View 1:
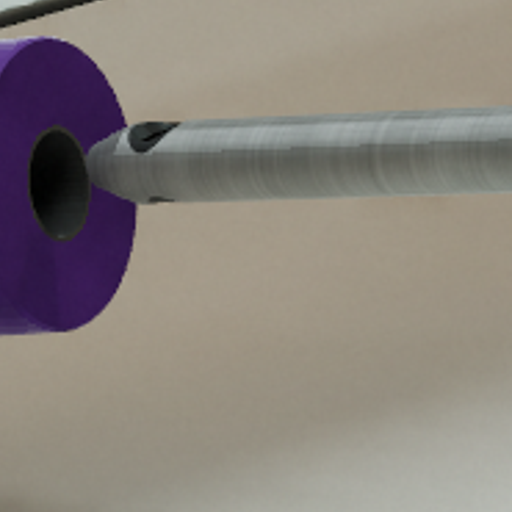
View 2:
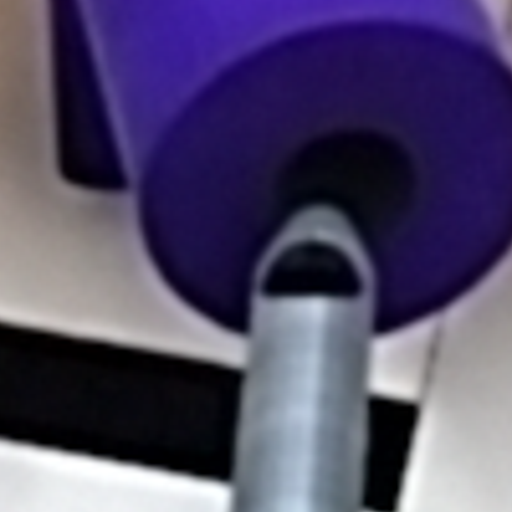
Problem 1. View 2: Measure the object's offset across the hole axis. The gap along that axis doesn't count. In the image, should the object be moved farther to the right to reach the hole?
Yes
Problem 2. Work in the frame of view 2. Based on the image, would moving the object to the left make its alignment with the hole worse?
Yes
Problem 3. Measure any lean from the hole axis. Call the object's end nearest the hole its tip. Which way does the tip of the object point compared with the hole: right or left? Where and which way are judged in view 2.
Right
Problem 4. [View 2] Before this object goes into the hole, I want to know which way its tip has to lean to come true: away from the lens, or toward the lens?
Toward the lens
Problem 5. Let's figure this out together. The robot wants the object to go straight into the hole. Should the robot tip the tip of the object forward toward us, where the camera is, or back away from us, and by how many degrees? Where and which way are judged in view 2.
Forward toward us, 7.2 degrees.
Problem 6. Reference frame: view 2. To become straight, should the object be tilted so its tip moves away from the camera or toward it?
It should be tilted so its tip moves toward the camera.
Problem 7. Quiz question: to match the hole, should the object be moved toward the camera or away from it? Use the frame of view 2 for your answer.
Away from it
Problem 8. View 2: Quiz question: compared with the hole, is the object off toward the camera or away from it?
Toward it
